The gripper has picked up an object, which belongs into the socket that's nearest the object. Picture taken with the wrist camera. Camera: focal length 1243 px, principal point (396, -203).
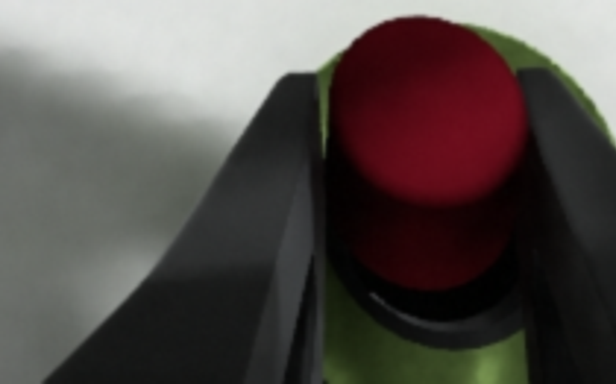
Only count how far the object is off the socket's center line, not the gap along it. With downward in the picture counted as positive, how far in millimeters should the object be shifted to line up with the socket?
+2 mm
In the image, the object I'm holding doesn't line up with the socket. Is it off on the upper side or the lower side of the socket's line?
upper
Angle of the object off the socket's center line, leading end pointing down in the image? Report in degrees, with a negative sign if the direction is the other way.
13.1
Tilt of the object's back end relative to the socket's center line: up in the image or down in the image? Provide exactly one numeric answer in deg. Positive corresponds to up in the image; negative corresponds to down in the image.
13.1
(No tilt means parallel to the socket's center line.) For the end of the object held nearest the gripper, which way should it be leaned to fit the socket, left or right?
left
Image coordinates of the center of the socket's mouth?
(444, 212)
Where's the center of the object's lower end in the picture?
(419, 189)
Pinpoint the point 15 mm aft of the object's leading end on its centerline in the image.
(437, 138)
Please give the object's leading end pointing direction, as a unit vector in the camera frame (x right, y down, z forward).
[-0.08, 0.54, 0.84]
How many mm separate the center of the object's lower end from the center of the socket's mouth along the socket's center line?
Unclear when looking along the axis: about 0 to 11 mm. A look from the side would settle it.
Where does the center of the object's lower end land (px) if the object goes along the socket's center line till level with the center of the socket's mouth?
(416, 191)
